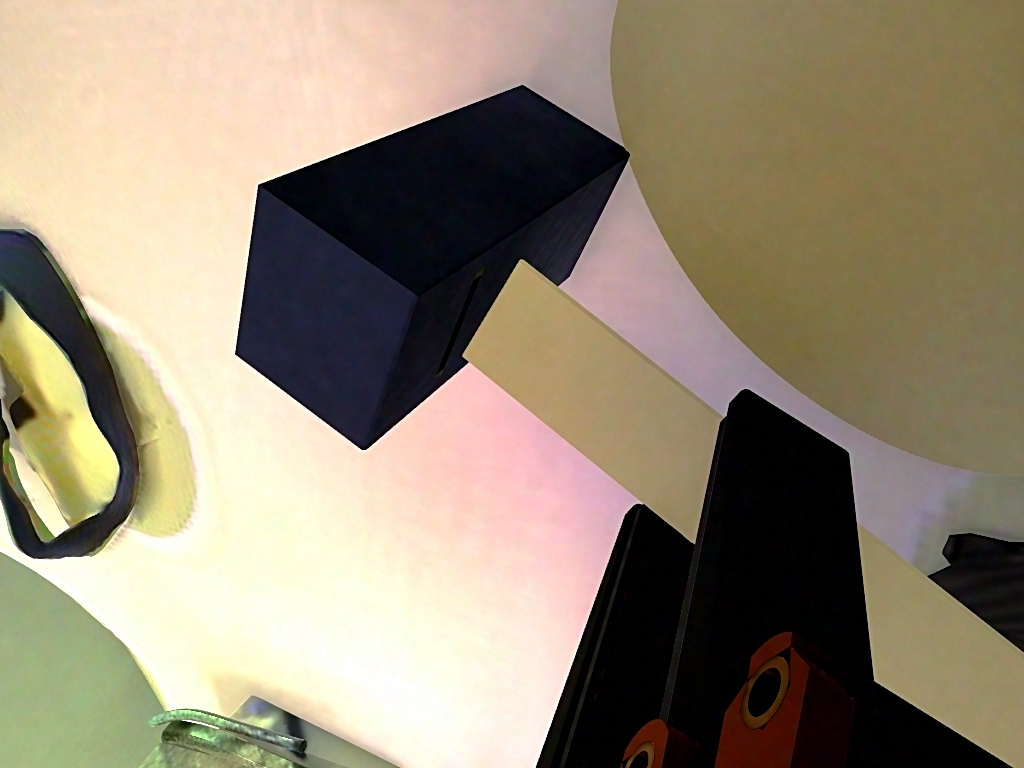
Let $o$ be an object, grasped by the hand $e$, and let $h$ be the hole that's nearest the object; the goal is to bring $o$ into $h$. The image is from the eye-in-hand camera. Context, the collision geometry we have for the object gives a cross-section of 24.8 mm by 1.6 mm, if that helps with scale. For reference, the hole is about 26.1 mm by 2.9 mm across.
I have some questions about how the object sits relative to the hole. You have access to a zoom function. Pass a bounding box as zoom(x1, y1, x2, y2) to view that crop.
zoom(290, 100, 790, 600)
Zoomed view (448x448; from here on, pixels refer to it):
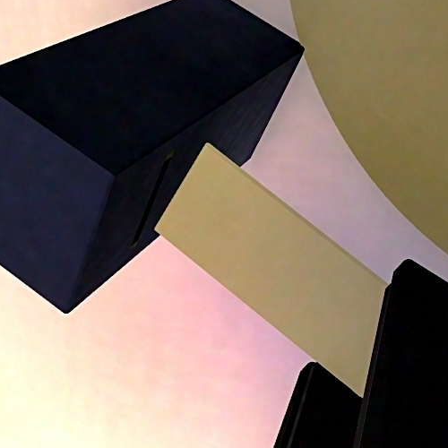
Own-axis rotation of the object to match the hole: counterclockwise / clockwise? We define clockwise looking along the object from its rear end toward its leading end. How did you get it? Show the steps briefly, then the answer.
Across its leading end, its midline runs from [155, 227] to [206, 143]
Matched to the hole, that would run from [158, 225] to [203, 145]
So it's rolled about 6° clockwise
So: counterclockwise
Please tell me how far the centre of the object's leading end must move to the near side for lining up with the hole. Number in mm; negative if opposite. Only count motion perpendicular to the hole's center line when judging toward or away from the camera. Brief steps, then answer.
Leading end at [179, 187], hole at [150, 203]
Gap along the axis ≈ 5.3 mm
Pushed straight in, it lands at [159, 174]
Its miss has a component of 8.9 px to the near side
Scale that way ≈ 1.27 px/mm
Offset = 8.9 / 1.27 = 7.0 mm
So: -7.0
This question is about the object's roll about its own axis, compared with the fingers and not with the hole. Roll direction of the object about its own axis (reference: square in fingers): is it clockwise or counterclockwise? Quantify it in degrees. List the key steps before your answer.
Across its leading end, its midline runs from [155, 227] to [206, 143]
Square in the fingers, that would run from [156, 226] to [204, 144]
So it's rolled about 3° clockwise
So: clockwise, 3 degrees
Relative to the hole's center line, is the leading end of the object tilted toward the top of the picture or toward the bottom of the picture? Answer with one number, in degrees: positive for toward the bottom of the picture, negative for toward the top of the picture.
-4
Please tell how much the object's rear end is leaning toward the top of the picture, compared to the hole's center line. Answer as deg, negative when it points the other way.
-4
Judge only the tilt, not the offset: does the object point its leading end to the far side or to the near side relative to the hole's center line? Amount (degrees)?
near side, 3 degrees
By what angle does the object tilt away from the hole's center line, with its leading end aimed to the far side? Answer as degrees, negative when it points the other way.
-3
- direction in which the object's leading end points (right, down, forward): [-0.77, -0.63, 0.11]
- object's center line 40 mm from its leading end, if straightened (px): [338, 296]
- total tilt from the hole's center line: 5 degrees
